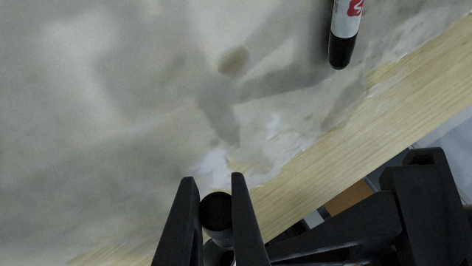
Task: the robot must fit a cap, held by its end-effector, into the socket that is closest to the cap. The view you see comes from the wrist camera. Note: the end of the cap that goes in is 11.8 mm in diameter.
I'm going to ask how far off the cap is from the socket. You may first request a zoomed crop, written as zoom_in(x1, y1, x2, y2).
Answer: zoom_in(170, 156, 280, 266)
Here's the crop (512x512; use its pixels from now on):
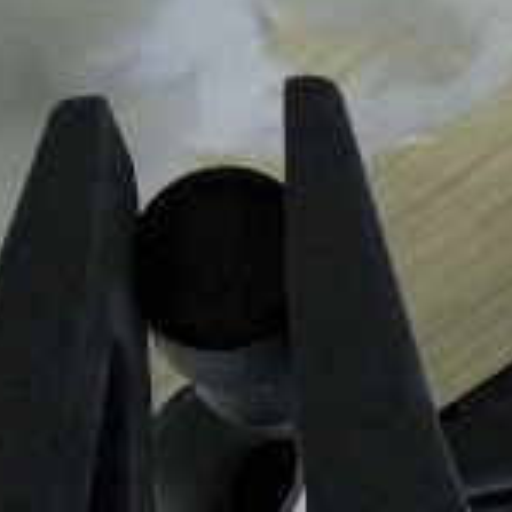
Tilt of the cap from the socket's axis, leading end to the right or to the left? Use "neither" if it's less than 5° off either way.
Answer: Left
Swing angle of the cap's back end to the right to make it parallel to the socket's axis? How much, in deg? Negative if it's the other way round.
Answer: -8
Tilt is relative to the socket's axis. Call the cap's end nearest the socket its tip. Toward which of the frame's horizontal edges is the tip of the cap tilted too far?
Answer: Toward the bottom edge
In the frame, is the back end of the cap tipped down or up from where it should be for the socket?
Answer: up
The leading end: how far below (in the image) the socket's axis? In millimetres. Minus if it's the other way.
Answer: -8
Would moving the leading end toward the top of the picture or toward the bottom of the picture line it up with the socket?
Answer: Down
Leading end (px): (264, 354)
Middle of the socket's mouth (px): (222, 461)
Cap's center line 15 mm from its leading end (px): (238, 294)
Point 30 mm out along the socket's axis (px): (90, 367)
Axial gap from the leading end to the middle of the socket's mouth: 1 mm
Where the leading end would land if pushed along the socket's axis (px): (268, 358)
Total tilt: 8°
